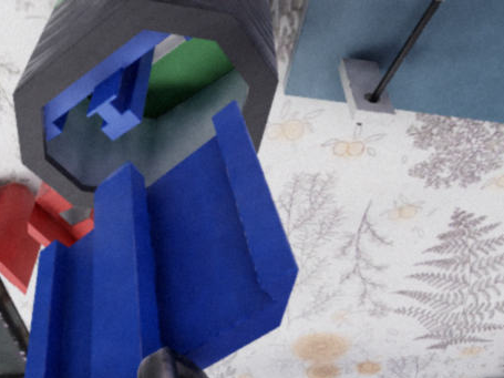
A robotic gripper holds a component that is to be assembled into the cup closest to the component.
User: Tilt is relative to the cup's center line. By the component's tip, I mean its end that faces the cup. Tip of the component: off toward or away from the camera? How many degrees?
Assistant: Away, 6°

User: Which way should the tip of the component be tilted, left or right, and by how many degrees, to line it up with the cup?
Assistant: Right, 8 degrees

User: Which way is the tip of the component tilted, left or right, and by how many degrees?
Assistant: Left, 8 degrees

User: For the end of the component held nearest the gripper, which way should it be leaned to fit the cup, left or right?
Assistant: left

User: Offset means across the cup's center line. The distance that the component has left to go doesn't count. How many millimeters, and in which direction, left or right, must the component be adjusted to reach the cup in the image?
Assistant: 2.2 mm, left

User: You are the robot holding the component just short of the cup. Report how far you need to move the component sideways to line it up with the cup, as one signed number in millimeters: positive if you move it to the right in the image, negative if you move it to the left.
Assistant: -2.2 mm

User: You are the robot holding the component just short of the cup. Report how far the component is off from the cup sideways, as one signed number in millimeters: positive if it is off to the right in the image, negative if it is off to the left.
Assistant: +2.2 mm

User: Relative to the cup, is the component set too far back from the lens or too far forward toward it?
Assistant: Too far forward toward the lens, 11.9 mm.

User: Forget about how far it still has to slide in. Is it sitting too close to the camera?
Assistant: Yes

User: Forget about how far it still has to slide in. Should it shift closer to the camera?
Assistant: No
